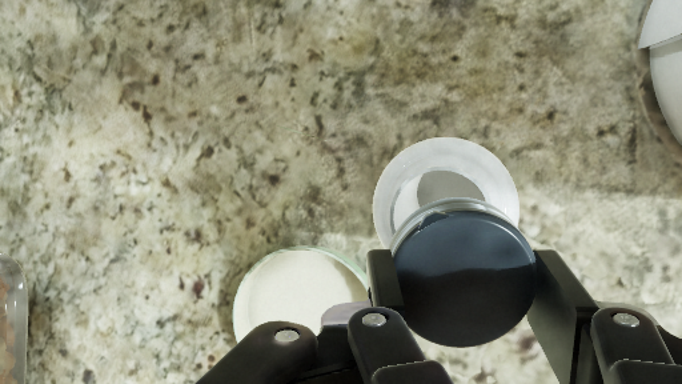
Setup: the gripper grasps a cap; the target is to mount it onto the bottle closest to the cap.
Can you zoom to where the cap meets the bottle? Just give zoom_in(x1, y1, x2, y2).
zoom_in(320, 64, 640, 384)
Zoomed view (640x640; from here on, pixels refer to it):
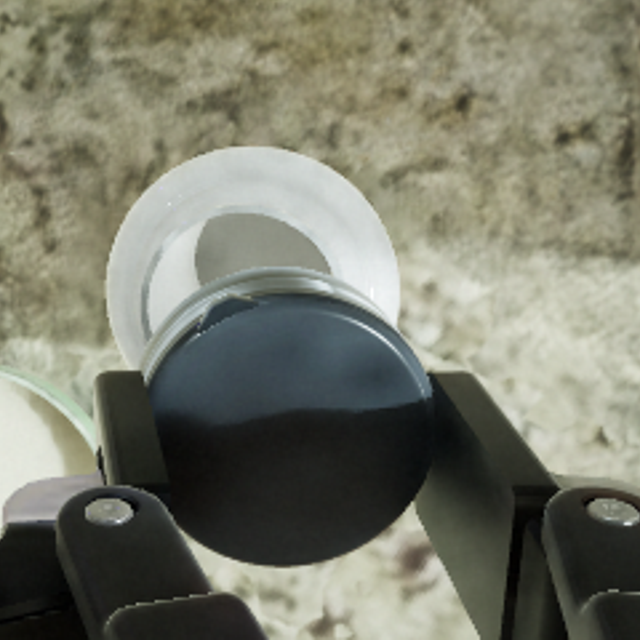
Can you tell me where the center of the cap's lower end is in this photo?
x=272, y=398
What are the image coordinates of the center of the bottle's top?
x=242, y=307
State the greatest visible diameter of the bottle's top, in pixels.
209 px
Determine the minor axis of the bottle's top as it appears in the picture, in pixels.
203 px
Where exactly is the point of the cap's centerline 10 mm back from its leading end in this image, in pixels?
x=283, y=427
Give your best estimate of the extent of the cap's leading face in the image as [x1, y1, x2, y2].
[132, 265, 412, 523]
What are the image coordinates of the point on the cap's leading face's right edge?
x=412, y=394
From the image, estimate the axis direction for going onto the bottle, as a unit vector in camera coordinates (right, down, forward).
[0.21, -0.07, 0.97]
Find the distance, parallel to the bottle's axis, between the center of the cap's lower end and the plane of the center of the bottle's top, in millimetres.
Hard to tell when looking along the axis: about 7 to 27 mm. A look from the side would settle it.
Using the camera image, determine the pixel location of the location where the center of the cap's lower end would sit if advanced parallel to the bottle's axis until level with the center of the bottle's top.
x=273, y=385
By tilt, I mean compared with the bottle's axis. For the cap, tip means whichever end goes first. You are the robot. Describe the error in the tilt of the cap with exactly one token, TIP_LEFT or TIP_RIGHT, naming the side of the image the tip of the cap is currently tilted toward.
TIP_LEFT
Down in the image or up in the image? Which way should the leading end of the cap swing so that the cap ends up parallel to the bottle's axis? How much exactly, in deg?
Down, 12°
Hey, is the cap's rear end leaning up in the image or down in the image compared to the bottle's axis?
Down
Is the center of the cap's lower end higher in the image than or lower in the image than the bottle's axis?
Lower
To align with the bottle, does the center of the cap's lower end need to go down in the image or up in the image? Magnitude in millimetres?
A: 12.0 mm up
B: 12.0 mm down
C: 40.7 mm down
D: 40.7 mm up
A
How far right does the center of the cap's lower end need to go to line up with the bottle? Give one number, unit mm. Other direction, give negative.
-4.9
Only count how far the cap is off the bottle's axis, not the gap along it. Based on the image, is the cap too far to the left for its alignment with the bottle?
No
